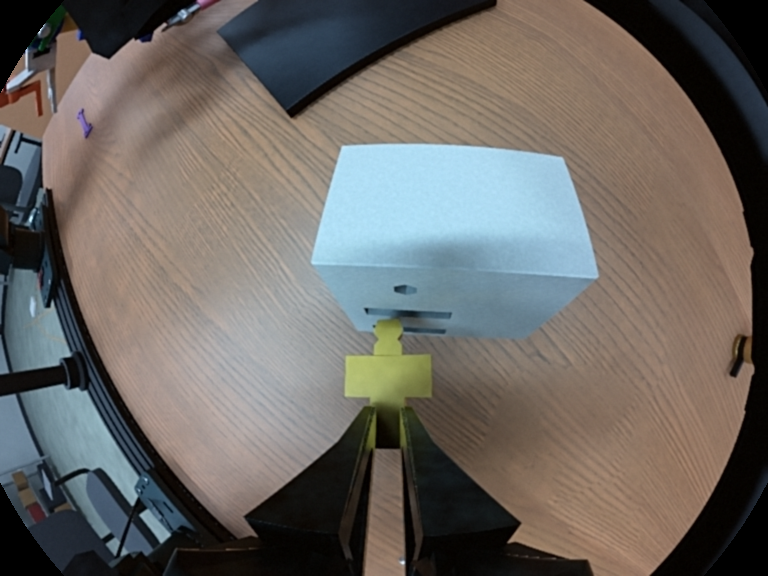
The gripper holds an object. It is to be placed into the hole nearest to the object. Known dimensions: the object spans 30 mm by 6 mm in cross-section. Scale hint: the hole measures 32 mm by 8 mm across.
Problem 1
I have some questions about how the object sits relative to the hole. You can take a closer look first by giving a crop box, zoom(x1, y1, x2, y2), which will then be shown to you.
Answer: zoom(330, 240, 550, 460)
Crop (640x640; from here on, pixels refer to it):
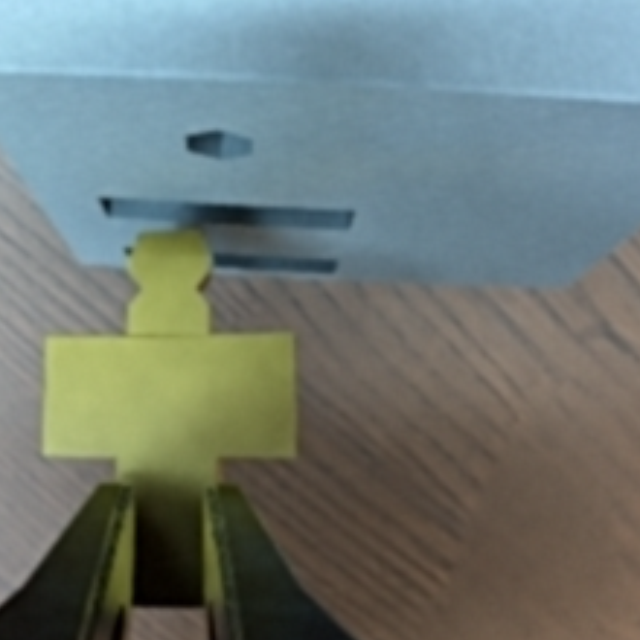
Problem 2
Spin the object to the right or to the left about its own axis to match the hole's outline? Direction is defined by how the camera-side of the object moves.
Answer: Right
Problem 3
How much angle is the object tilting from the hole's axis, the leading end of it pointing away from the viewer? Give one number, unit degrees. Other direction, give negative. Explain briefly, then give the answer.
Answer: If it were straight, the object would be seen about 73° from end-on
It's seen about 76° from end-on
Its tail end leans 76 - 73 = 3° away from the viewer, so its leading end points toward the viewer
Answer: -3
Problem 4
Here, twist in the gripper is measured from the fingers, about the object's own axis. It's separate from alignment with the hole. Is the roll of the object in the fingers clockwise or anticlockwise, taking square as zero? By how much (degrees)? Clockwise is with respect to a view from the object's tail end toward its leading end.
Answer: 7 deg anticlockwise
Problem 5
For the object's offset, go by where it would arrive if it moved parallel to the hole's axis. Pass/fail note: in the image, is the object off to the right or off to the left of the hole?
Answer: Off to the left
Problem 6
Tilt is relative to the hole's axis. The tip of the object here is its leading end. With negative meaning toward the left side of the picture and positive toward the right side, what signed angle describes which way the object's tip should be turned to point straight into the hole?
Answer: +5°
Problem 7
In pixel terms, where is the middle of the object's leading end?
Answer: [171, 232]
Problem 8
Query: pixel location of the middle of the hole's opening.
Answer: [226, 214]
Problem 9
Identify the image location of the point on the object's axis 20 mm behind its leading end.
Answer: [170, 392]
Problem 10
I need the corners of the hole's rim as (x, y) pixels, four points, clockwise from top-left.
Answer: [96, 196], [356, 210], [349, 230], [107, 217]
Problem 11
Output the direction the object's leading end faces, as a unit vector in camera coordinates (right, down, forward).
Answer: [0.01, -0.94, 0.34]
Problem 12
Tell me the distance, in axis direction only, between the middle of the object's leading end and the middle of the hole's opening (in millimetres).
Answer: 3.1
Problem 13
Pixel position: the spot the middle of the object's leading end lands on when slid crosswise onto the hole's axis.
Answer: [224, 237]
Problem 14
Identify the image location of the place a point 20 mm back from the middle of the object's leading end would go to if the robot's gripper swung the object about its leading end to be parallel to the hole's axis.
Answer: [155, 391]
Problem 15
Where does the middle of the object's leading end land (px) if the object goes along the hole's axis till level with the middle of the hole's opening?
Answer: [174, 209]
